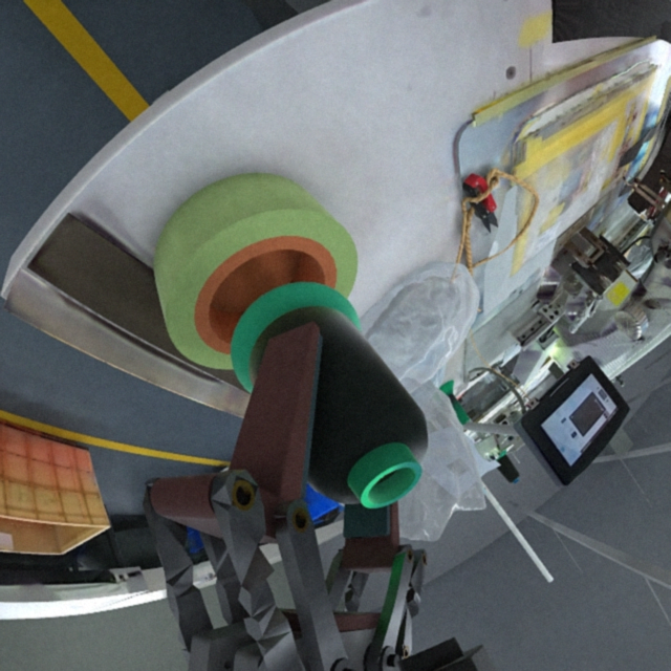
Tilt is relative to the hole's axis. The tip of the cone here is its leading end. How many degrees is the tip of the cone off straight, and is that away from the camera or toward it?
24°, away from the camera

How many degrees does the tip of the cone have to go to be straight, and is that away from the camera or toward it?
24°, toward the camera

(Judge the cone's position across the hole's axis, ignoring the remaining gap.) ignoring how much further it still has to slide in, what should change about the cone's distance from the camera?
make it closer

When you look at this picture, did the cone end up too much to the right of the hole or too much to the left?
right

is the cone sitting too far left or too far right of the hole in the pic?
too far right
